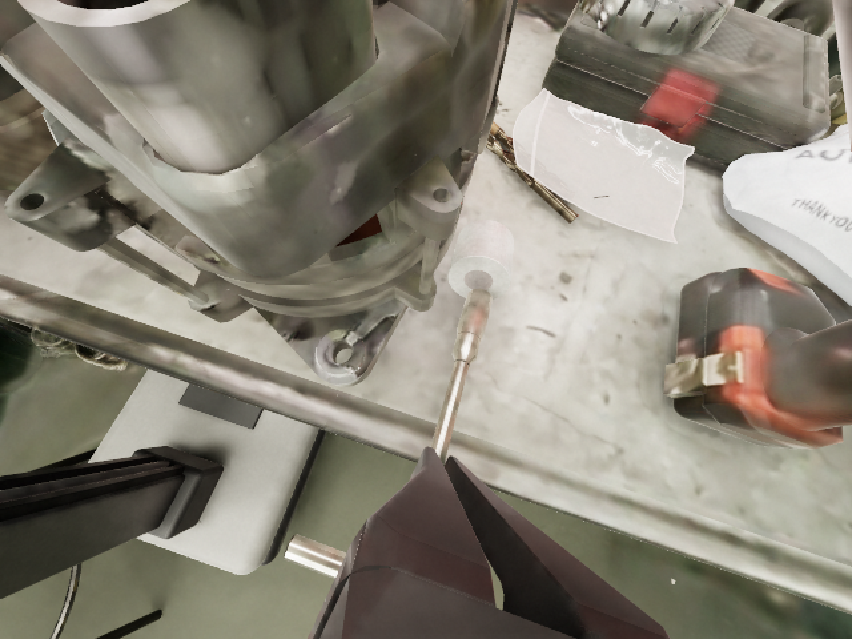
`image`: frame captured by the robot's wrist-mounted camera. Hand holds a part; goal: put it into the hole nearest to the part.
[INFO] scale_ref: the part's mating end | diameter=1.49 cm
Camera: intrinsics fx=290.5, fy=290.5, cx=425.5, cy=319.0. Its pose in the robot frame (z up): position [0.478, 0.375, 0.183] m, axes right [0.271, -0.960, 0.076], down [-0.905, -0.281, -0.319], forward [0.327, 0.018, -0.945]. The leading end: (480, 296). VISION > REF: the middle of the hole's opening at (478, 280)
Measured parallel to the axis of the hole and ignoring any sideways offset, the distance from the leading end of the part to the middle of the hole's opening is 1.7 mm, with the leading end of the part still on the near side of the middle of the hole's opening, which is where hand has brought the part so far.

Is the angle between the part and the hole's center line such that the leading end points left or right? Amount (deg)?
4 deg right
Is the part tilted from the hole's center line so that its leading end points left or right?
Right
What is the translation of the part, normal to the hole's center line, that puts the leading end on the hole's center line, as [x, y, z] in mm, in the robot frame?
[2.9, 4.5, 9.8]
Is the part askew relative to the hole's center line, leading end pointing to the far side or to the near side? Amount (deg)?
1 deg to the near side
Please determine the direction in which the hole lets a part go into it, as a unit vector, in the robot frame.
[0.96, 0.00, -0.29]
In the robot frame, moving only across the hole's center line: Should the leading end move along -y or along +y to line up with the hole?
+y
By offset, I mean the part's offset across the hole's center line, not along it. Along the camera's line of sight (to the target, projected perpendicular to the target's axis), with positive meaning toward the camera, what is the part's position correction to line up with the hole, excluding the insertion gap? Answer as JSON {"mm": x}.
{"mm": 10.9}
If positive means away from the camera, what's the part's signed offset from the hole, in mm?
+10.9 mm
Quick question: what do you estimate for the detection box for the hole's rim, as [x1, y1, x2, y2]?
[463, 269, 492, 290]
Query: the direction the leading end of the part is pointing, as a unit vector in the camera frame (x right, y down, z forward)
[0.30, -0.77, 0.56]
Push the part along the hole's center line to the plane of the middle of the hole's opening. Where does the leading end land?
(480, 294)
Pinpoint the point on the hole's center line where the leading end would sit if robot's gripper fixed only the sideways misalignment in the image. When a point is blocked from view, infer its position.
(477, 282)
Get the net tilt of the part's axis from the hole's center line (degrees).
4
